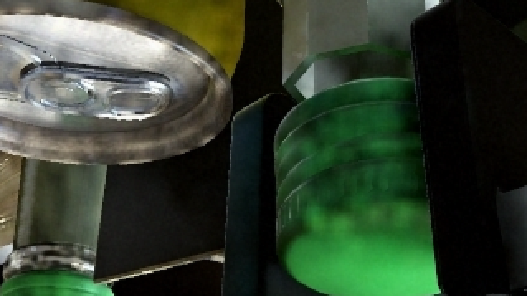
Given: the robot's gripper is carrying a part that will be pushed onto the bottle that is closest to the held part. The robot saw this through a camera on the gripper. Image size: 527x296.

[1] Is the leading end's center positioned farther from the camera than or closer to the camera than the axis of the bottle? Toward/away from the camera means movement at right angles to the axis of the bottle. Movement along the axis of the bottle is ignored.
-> Closer
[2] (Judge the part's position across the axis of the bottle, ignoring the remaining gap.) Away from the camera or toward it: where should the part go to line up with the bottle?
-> Away from it
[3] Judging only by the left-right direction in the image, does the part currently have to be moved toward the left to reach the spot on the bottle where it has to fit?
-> Yes
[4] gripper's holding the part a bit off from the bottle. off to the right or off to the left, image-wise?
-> to the right
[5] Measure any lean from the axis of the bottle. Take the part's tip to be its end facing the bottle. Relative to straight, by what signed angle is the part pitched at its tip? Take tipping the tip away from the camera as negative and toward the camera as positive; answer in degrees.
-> -6.3°
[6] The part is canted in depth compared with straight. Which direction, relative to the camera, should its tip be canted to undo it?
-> Toward the camera
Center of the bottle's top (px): (365, 86)
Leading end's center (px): (379, 130)
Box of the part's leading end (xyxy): [275, 69, 484, 183]
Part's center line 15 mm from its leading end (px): (386, 242)
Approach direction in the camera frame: [-0.01, -0.85, 0.52]
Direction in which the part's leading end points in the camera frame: [-0.02, -0.79, 0.61]
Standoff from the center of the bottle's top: 0.0072 m
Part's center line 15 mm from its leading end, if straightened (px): (384, 248)
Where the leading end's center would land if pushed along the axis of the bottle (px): (377, 79)
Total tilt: 6.4 degrees
